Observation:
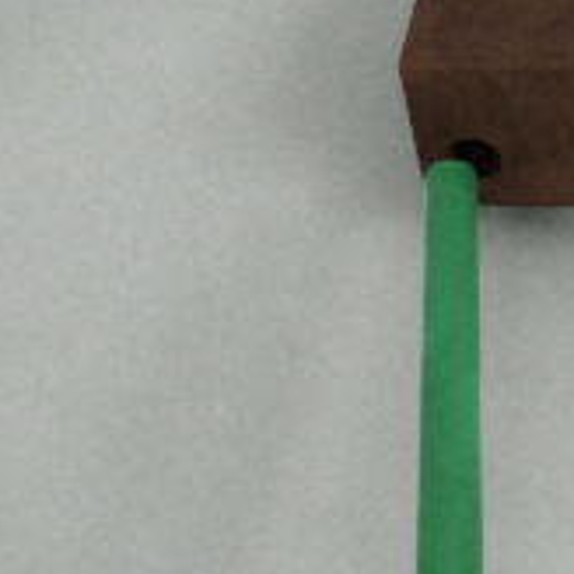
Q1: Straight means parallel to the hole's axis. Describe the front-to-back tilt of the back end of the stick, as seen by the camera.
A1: Leaning toward the camera
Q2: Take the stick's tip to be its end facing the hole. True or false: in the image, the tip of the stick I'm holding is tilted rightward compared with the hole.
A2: False
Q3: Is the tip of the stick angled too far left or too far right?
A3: Too far left
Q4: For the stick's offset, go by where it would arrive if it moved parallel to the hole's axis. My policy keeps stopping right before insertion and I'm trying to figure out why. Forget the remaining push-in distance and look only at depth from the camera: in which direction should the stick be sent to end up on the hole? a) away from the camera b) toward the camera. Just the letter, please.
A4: a
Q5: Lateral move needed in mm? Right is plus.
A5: 2.6 mm
